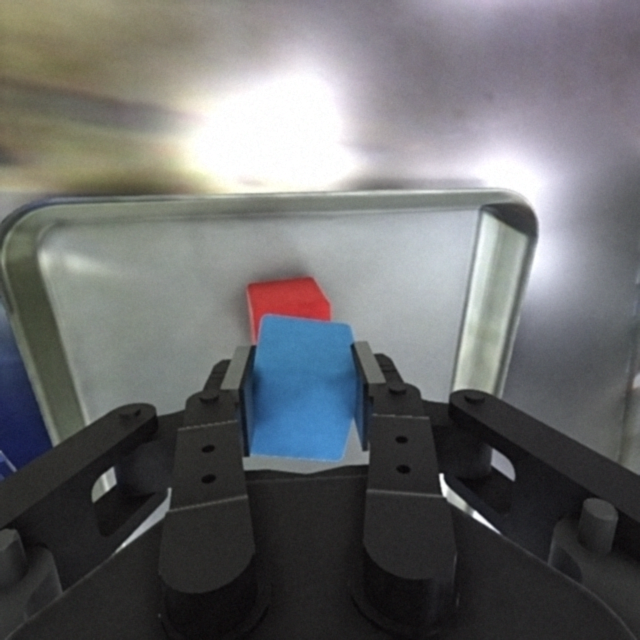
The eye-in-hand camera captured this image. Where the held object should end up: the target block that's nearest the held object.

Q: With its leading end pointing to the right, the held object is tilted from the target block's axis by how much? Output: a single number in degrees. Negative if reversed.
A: 11
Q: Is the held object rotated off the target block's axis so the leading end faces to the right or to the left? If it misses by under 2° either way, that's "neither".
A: right
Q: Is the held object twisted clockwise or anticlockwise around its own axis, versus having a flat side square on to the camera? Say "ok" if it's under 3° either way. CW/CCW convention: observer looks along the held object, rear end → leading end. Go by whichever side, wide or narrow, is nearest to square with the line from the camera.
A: clockwise
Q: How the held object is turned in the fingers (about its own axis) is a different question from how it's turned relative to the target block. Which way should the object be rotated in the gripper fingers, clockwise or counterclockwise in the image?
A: Counterclockwise
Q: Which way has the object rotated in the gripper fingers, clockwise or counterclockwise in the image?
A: Clockwise
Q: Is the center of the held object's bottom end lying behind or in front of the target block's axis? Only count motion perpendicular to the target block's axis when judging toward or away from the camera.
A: in front
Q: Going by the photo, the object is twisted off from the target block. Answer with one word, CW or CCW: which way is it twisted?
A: CW
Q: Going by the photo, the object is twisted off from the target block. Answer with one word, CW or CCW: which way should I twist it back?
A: CCW
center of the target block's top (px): [295, 345]
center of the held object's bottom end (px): [300, 358]
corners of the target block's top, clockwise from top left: [254, 312], [330, 303], [331, 374], [261, 385]
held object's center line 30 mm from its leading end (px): [301, 408]
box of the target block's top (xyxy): [254, 303, 331, 385]
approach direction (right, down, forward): [-0.24, -0.43, 0.87]
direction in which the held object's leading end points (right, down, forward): [-0.05, -0.47, 0.88]
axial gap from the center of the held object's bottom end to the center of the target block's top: 3.08 cm
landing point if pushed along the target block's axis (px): [287, 324]
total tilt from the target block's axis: 11°
